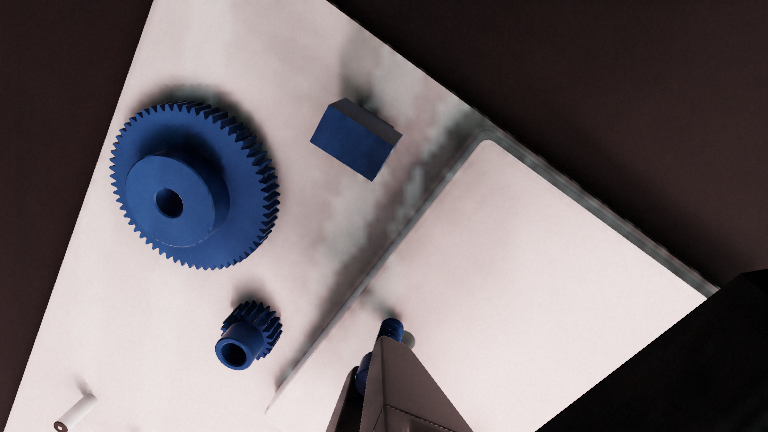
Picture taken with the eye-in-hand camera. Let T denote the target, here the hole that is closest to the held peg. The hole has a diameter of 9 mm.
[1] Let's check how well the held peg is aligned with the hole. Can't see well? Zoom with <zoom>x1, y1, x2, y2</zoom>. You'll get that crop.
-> <zoom>340, 280, 440, 380</zoom>
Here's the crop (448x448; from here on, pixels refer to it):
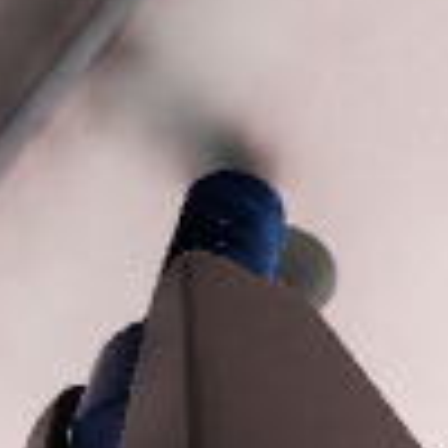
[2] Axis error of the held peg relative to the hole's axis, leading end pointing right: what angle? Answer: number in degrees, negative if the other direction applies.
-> 0
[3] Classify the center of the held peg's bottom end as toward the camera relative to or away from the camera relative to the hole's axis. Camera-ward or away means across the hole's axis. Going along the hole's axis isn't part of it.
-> toward
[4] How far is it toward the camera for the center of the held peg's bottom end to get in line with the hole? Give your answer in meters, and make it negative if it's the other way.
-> -0.0066
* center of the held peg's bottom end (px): (235, 210)
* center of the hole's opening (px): (280, 271)
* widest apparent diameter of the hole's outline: 113 px
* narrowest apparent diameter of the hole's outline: 90 px
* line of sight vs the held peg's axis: 38 degrees
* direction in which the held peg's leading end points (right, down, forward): [0.19, -0.37, 0.91]
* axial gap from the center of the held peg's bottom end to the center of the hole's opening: 0.0028 m
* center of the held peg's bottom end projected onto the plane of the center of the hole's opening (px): (241, 189)
